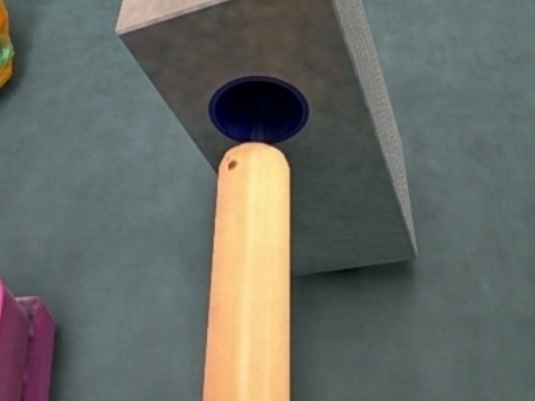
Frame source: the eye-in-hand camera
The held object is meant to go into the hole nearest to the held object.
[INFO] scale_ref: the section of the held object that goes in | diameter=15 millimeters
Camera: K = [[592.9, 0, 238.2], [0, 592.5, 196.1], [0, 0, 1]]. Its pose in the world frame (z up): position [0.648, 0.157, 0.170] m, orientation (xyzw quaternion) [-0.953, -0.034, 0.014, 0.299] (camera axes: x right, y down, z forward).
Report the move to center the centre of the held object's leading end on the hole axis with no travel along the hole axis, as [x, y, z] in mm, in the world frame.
[0.4, 0.0, 5.3]
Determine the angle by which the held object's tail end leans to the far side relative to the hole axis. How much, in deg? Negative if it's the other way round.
5
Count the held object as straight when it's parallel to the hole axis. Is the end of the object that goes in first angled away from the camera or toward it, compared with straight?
toward
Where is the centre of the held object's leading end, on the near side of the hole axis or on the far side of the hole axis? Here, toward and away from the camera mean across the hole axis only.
far side
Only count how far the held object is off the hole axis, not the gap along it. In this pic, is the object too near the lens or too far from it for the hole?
Too far
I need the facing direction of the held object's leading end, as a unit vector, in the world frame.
[-0.03, 1.00, 0.09]
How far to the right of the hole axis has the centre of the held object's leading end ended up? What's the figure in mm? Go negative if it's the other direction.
-0.4
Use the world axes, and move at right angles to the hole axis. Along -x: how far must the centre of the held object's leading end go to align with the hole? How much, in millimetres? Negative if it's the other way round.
-0.4
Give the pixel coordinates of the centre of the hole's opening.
(258, 112)
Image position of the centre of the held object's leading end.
(255, 151)
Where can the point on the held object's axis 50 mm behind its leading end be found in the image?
(246, 389)
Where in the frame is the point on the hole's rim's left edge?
(214, 111)
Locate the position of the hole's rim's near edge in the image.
(259, 80)
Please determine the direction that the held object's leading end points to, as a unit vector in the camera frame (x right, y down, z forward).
[0.04, -0.87, 0.49]
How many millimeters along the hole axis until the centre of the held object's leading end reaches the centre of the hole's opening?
6.4 mm
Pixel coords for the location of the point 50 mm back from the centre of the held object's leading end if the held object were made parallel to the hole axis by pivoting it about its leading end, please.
(245, 382)
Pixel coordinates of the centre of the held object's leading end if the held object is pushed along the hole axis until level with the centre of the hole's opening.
(256, 129)
